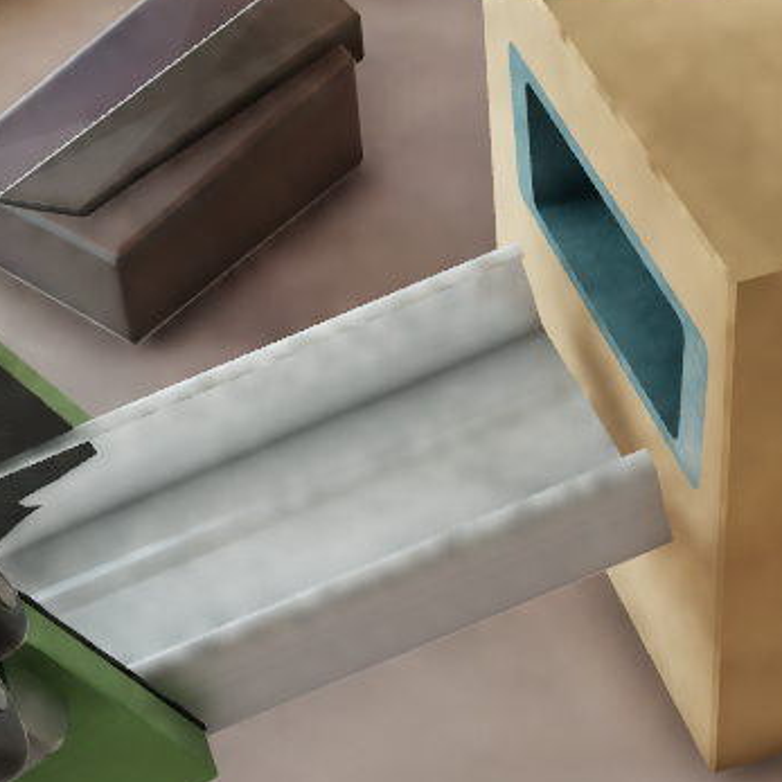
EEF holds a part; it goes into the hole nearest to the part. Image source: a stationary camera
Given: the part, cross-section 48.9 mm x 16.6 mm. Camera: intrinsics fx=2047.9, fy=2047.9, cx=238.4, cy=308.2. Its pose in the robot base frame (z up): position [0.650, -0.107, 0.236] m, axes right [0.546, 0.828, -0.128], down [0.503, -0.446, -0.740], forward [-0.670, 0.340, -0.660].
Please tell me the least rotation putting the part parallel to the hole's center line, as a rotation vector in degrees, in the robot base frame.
[-9, 3, -1]

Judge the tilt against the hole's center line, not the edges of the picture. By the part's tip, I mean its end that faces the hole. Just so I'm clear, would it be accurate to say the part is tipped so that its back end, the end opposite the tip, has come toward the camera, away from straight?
No

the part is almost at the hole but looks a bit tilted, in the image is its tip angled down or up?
its tip is angled up.

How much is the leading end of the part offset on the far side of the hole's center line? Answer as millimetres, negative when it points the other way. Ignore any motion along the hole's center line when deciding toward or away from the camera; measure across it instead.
4.1

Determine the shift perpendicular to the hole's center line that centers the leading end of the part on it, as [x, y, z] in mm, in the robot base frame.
[-7.9, 2.8, 14.3]

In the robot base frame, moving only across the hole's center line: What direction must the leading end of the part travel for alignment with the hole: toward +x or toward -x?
-x

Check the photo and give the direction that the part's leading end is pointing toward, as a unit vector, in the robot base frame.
[0.31, 0.93, 0.17]

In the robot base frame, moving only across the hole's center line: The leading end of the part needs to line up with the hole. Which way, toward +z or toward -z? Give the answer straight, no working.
+z

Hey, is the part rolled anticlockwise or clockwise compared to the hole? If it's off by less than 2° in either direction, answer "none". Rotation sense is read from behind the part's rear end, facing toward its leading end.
anticlockwise

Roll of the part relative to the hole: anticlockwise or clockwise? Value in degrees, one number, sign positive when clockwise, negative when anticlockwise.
-3

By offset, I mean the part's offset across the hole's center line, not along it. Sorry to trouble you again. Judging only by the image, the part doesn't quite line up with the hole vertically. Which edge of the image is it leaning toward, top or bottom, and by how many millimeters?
Bottom, 16.1 mm

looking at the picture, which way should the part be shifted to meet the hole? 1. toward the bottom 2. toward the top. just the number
2

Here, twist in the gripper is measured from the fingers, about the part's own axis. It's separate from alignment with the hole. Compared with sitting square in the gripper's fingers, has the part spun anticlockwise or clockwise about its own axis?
anticlockwise

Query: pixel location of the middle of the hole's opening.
(599, 256)

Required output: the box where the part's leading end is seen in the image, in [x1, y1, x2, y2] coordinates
[514, 237, 679, 554]

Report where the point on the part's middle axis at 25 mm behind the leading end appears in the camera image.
(415, 461)

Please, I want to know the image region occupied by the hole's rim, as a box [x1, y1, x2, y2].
[525, 77, 684, 453]

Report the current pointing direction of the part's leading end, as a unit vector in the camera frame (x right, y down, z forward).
[0.92, -0.39, -0.01]

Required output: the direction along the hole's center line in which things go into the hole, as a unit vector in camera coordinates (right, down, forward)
[0.96, -0.25, 0.10]

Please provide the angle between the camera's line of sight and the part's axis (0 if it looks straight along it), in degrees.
82°

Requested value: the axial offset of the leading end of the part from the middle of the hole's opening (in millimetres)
4.5 mm

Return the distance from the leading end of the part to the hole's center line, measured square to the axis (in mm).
16.6 mm
